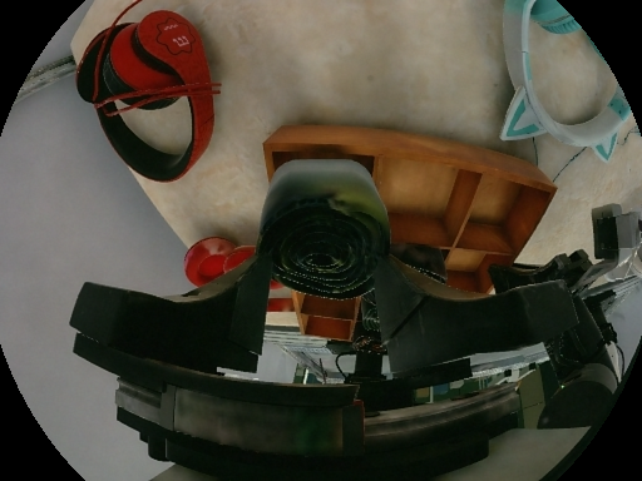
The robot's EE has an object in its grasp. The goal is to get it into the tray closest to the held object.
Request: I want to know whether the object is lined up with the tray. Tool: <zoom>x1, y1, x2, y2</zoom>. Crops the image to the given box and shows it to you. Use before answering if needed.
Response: <zoom>190, 60, 420, 290</zoom>
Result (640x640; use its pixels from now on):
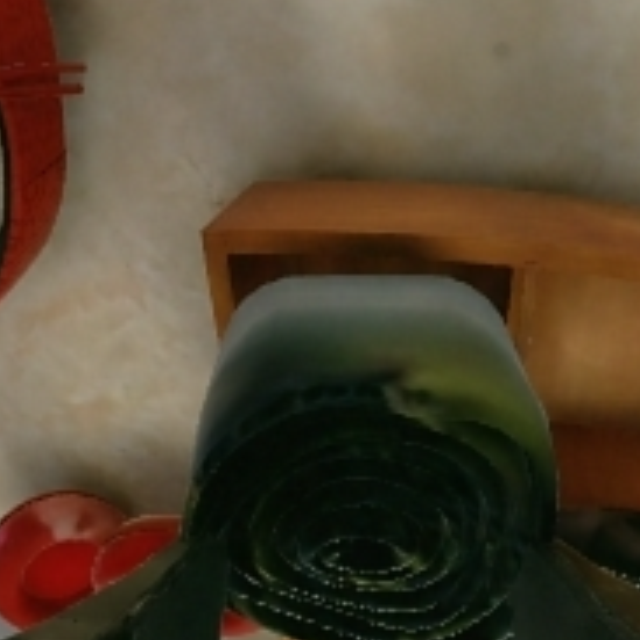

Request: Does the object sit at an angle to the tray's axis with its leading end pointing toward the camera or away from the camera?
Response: Away

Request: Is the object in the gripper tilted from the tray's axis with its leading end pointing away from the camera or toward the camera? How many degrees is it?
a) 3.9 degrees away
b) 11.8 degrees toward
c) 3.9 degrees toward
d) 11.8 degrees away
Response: a

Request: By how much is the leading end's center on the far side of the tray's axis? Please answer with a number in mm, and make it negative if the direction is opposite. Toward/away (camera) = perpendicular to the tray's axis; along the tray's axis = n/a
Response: 0.5

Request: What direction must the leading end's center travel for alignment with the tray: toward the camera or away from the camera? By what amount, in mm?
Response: 0.5 mm toward
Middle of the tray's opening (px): (373, 382)
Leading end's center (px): (366, 400)
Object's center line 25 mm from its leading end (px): (365, 454)
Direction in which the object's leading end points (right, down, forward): [0.01, -0.68, 0.74]
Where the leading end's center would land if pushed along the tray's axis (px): (371, 383)
